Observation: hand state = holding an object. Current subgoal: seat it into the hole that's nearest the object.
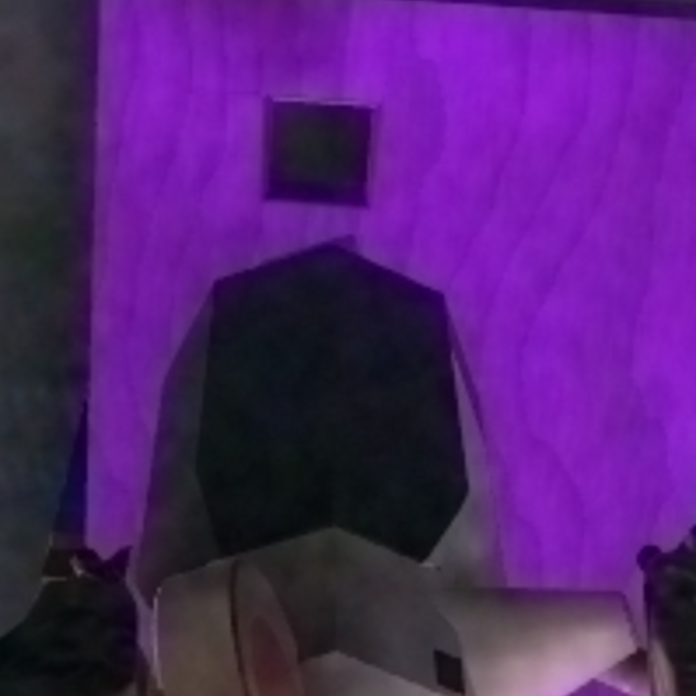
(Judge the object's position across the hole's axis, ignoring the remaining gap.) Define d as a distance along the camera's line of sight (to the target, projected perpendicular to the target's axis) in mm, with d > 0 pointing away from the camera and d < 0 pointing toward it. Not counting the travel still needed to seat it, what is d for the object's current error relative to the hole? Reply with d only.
3.6
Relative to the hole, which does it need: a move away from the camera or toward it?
toward
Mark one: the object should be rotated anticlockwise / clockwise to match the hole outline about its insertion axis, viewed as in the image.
clockwise
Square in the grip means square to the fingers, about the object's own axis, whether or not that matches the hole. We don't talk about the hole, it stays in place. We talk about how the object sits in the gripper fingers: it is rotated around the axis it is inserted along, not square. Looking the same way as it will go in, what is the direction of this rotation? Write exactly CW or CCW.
CCW
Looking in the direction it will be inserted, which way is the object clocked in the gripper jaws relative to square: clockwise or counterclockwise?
Counterclockwise
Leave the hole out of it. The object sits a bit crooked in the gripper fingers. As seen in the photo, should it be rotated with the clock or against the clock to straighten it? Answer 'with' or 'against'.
with
